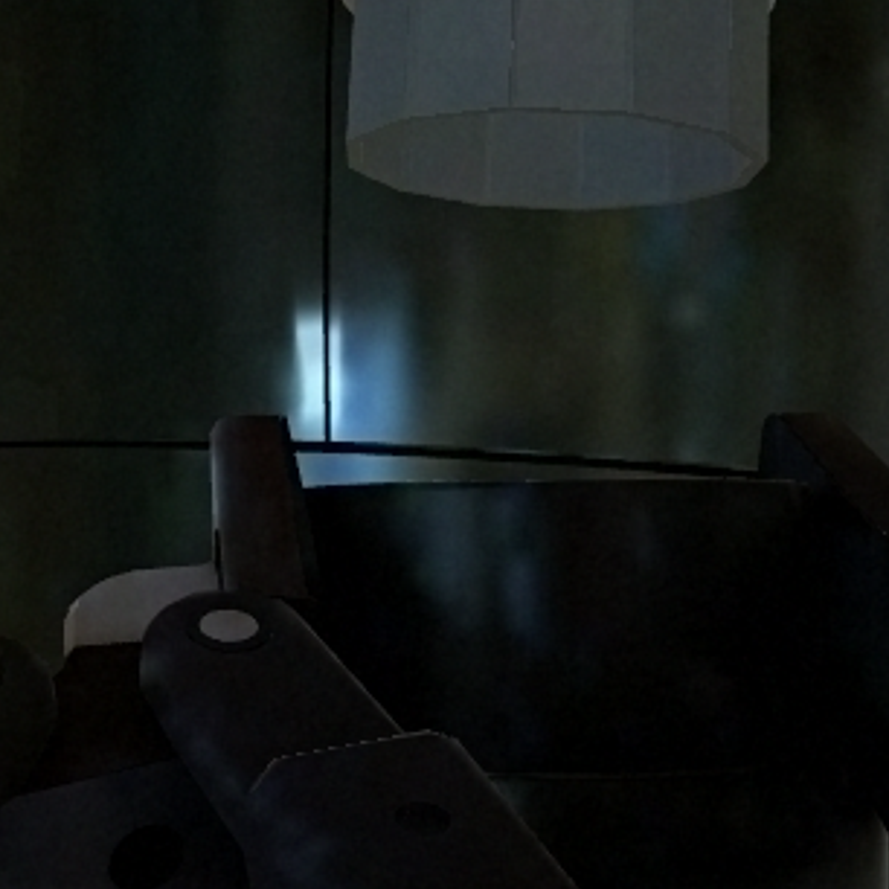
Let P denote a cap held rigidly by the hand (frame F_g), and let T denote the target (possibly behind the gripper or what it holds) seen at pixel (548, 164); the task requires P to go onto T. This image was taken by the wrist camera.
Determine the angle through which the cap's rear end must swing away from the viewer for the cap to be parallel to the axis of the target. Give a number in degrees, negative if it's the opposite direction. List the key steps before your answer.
Leading end at (539, 485)
30 mm back along its center line: (558, 834)
If it were straight, that would be at (529, 834)
The difference has a component of 1.0 px away from the viewer
At about 1.43 px/mm, that's 1.0 / 1.43 = 0.7 mm
Its rear end leans asin(0.7 / 30) = 1° that way, so its leading end points toward the viewer
So: -1

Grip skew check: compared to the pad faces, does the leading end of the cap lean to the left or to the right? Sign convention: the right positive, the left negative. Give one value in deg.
0

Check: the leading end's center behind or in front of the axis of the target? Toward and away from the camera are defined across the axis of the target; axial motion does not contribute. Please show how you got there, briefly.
Leading end at (539, 485), target at (548, 164)
Gap along the axis ≈ 32.0 mm
Pushed straight on, it lands at (550, 144)
Its miss has a component of 20.4 px toward the viewer
Scale that way ≈ 2.59 px/mm
Offset = 20.4 / 2.59 = 7.9 mm
So: In front
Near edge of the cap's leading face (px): (541, 472)
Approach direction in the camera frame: [0.07, -0.97, 0.22]
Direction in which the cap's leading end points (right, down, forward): [-0.02, -0.98, 0.21]
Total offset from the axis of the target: 7.9 mm
